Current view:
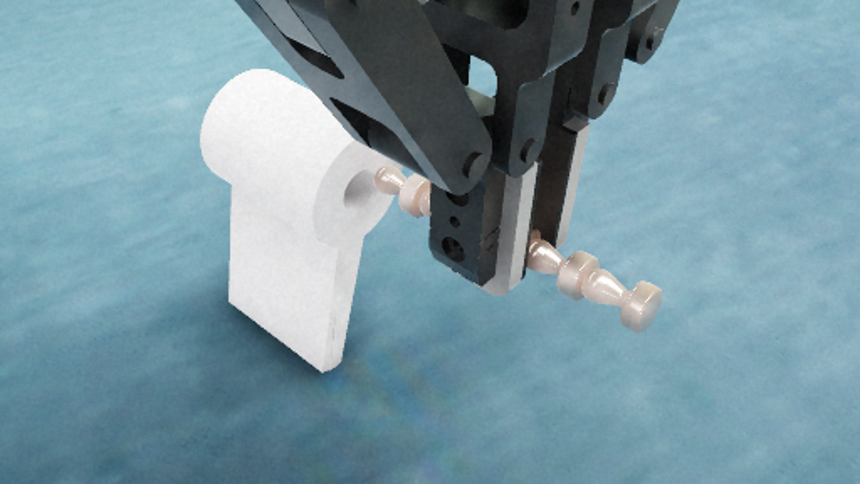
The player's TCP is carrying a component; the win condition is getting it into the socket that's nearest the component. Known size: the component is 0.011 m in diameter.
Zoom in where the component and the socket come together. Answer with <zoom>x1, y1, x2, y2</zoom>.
<zoom>310, 100, 480, 270</zoom>
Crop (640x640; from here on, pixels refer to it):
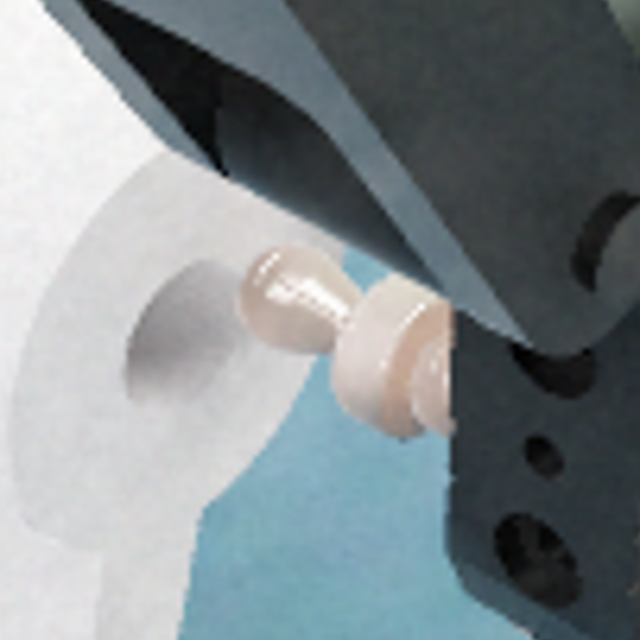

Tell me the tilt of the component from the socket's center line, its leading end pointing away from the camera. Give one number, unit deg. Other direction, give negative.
+3

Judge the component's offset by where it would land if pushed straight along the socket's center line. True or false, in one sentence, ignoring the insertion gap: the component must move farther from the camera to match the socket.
False, it must not move farther from the camera.

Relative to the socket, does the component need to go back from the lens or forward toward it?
Forward toward the lens, 3.1 mm.

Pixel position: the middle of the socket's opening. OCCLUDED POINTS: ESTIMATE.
(185, 338)

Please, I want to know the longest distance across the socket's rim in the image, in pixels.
174 px

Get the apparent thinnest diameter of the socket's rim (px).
97 px

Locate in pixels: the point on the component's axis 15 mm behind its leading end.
(422, 364)

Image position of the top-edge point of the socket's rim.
(228, 262)

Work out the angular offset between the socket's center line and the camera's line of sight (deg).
56°

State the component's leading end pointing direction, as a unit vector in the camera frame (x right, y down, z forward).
[-0.76, -0.41, 0.51]

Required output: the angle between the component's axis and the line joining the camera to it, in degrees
54°

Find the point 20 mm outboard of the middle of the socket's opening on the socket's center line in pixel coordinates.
(400, 464)

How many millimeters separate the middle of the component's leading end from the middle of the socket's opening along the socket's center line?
1.2 mm

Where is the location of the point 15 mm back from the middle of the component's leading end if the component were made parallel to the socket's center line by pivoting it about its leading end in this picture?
(423, 374)

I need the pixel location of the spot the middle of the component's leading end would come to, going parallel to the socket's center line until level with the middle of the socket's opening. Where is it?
(249, 275)
